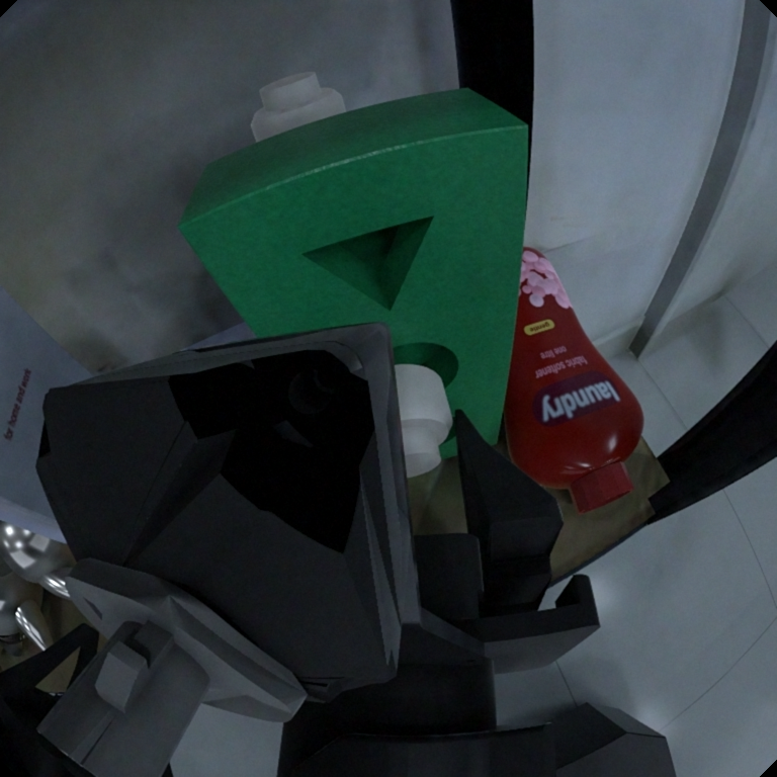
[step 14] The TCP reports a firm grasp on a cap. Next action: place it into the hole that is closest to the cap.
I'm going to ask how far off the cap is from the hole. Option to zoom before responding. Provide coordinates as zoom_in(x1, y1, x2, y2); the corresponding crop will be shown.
zoom_in(260, 250, 530, 520)
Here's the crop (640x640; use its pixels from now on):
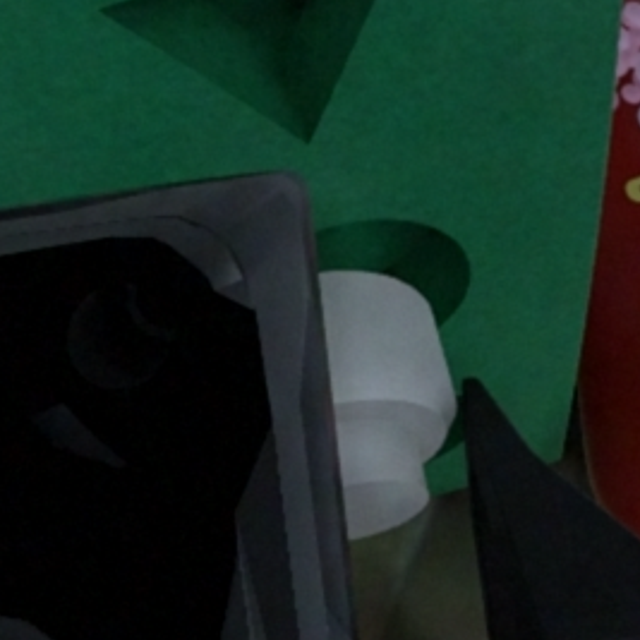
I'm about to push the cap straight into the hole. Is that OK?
No. Shift the cap 9 mm to the right and 1 mm toward the viewer. Then guide it straight in.
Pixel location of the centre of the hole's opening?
(354, 301)
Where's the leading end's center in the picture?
(315, 347)
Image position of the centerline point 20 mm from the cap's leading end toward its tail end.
(337, 444)
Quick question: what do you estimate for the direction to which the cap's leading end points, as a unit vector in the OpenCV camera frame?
[-0.18, -0.83, 0.53]
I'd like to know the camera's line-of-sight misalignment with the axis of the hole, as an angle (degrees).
57
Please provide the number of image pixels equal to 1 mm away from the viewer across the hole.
2.9
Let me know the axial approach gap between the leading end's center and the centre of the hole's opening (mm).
7
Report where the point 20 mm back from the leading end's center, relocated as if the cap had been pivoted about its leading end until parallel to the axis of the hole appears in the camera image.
(338, 443)
